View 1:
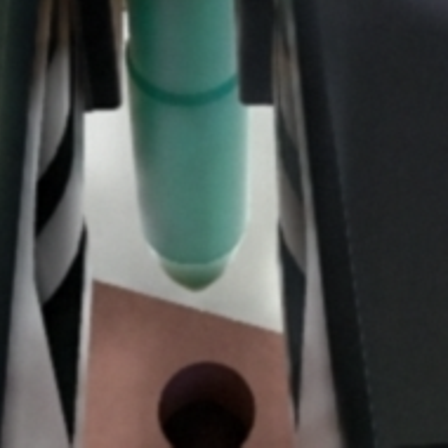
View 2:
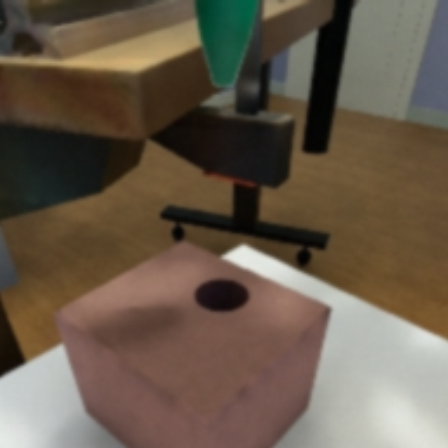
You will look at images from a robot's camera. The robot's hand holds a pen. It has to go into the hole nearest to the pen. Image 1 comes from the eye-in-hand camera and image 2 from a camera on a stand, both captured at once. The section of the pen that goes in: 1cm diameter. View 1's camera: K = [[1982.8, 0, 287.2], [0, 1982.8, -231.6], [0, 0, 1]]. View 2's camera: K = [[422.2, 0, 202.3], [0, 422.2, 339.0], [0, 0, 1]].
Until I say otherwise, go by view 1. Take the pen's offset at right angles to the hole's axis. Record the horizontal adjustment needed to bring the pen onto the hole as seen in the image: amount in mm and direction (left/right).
1.8 mm right
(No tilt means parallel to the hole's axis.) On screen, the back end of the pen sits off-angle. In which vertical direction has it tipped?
Up
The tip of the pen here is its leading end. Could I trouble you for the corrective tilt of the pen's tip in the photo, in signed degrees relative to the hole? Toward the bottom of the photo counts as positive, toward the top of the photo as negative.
-7°
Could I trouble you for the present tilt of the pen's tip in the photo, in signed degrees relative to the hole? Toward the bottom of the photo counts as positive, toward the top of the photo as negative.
+7°
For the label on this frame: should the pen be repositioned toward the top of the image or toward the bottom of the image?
Bottom
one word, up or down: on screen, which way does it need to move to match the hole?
down
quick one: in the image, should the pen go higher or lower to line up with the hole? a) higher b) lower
b
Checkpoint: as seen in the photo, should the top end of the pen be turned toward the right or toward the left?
right
